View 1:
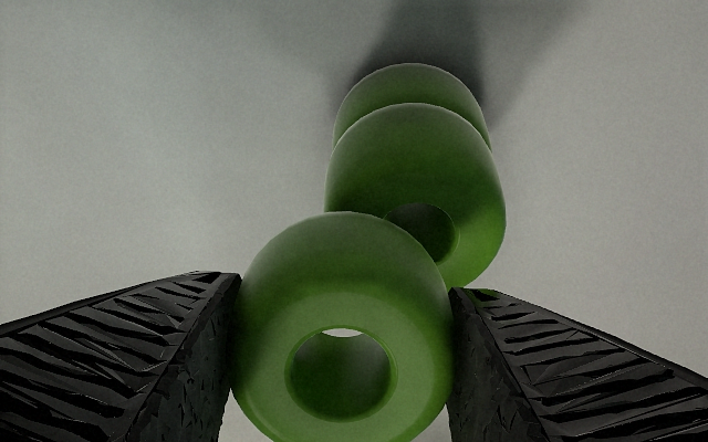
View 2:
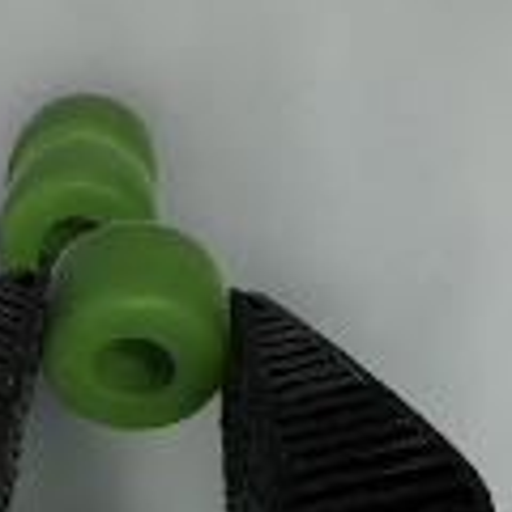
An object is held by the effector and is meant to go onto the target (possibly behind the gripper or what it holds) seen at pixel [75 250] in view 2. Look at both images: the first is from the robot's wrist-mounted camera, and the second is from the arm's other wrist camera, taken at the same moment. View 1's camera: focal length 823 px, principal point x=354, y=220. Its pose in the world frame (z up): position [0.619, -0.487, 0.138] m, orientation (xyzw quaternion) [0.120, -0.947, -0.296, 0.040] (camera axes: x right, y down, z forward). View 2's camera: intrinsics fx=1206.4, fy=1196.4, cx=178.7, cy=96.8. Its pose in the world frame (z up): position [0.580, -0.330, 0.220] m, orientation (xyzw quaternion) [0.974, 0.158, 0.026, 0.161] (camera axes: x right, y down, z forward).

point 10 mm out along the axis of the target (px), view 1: x=421, y=279
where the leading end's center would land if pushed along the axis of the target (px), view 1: x=343, y=244
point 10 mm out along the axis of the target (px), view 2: x=70, y=278
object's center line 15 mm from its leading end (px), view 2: x=134, y=350
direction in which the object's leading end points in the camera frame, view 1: [0.00, -0.38, 0.93]
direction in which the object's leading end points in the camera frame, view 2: [0.01, -0.52, 0.85]
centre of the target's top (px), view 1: x=416, y=237
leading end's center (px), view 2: x=138, y=283
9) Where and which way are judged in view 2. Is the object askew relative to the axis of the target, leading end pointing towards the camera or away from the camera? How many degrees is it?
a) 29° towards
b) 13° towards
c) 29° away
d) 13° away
b
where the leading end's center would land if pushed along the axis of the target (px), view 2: x=140, y=248
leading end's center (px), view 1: x=343, y=298
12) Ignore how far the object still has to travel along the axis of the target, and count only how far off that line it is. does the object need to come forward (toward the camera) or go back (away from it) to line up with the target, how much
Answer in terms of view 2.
back, 1.9 mm
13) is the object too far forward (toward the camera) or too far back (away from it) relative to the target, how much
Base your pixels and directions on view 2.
too far forward, 1.9 mm
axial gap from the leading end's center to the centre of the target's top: 12.4 mm
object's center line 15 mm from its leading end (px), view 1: x=341, y=356
